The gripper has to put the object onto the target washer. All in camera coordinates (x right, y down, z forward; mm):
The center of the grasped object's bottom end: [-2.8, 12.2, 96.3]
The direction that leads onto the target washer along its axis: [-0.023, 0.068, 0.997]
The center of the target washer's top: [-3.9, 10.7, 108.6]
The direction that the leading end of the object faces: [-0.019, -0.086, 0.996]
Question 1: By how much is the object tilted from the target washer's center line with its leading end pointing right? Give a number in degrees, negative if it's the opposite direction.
0
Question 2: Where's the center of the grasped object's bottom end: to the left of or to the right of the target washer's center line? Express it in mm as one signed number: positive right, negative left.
0.8
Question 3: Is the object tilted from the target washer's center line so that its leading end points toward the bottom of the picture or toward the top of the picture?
up
